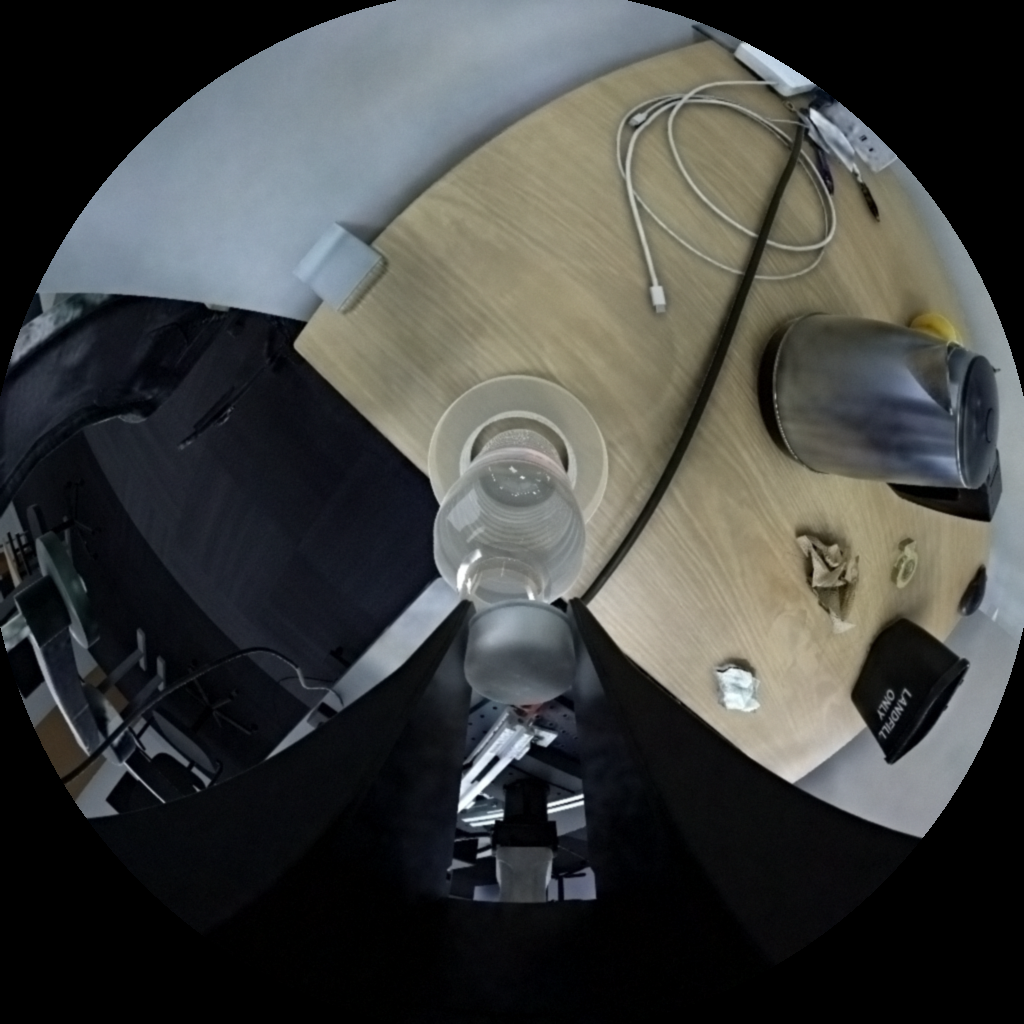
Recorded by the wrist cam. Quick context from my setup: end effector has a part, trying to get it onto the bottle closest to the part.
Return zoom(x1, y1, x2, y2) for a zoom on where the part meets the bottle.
zoom(420, 540, 610, 730)
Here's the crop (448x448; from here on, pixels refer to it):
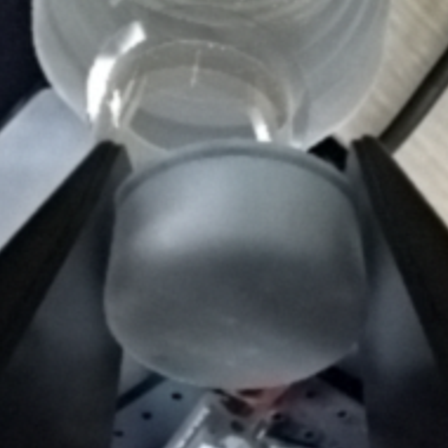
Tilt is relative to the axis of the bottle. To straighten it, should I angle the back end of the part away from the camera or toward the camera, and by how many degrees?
Toward the camera, 7.6 degrees
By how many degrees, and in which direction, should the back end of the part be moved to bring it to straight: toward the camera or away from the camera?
7.6°, toward the camera
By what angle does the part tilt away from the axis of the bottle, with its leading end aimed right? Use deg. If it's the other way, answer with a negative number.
-1.4
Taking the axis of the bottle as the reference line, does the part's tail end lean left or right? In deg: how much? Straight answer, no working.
Right, 1.4°
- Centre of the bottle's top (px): x=191, y=157
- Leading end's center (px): x=237, y=235
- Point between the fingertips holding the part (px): x=228, y=159
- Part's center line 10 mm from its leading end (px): x=236, y=307
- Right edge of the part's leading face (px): x=368, y=241
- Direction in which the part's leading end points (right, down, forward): [0.03, -0.45, 0.89]
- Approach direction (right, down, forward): [0.05, -0.33, 0.94]
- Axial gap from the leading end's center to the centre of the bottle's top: 15 mm
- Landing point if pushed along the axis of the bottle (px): x=241, y=159
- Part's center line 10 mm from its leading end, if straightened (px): x=234, y=298
